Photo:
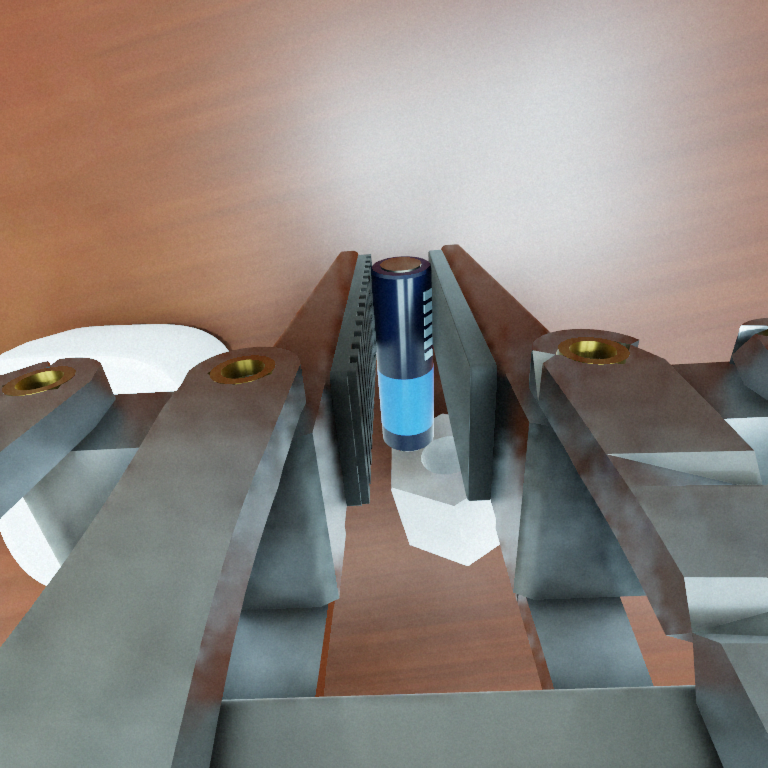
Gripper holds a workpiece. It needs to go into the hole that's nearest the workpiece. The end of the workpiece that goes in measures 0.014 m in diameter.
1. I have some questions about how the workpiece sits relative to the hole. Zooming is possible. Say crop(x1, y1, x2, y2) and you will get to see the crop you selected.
crop(230, 280, 540, 590)
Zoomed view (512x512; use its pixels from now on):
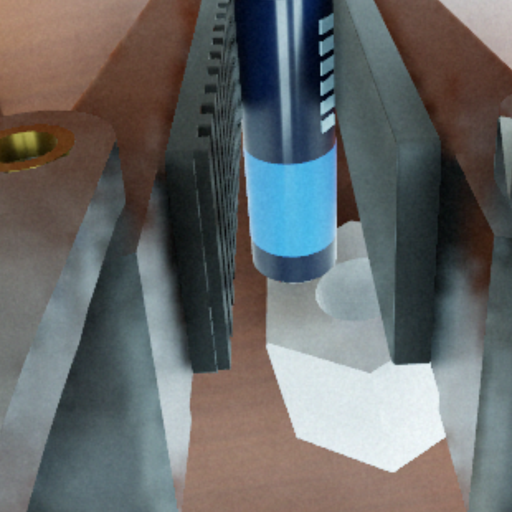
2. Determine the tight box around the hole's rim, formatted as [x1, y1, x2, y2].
[315, 258, 404, 321]
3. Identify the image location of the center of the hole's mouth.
[359, 288]
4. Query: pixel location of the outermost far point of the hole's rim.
[350, 259]
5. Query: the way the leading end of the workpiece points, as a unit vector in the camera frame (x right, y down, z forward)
[0.06, 0.84, 0.54]
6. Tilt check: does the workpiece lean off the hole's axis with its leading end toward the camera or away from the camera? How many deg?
Toward, 1 deg
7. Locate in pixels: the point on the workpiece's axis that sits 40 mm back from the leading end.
[285, 44]
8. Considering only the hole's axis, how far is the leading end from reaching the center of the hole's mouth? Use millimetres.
7.9 mm
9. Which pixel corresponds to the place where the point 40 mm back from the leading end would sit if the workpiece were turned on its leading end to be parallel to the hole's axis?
[236, 54]
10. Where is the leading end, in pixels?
[294, 264]
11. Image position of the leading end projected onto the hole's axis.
[351, 254]
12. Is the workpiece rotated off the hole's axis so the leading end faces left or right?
Left
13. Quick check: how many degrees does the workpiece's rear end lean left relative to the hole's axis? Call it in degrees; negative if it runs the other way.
-10
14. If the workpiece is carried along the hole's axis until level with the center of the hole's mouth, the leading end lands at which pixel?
[304, 297]
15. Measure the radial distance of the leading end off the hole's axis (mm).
9.7 mm
